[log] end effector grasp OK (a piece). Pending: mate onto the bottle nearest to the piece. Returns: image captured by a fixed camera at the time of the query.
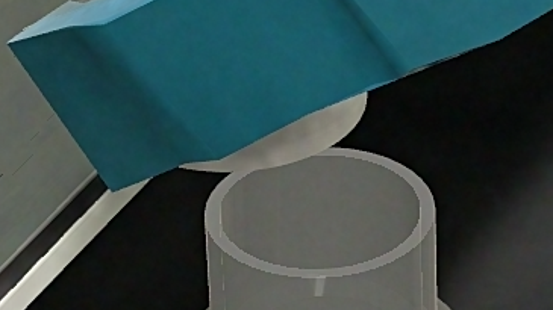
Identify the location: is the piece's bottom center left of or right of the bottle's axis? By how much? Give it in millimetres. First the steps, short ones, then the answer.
Bottom at [233, 97], bottle at [319, 210]
Gap along the axis ≈ 9.1 mm
Pushed straight on, it lands at [235, 146]
Its miss has a component of 80.6 px left
Scale that way ≈ 6.49 px/mm
Offset = 80.6 / 6.49 = 12.4 mm
Final answer: 12.4 mm left

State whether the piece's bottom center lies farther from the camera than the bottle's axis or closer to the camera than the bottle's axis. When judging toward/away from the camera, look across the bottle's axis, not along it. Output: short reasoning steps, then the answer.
Bottom at [233, 97], bottle at [319, 210]
Gap along the axis ≈ 9.1 mm
Pushed straight on, it lands at [235, 146]
Its miss has a component of 67.8 px farther from the camera
Scale that way ≈ 3.62 px/mm
Offset = 67.8 / 3.62 = 18.7 mm
Final answer: farther
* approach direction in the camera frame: [0.04, 0.85, 0.52]
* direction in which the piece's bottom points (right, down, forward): [0.03, 0.85, 0.52]
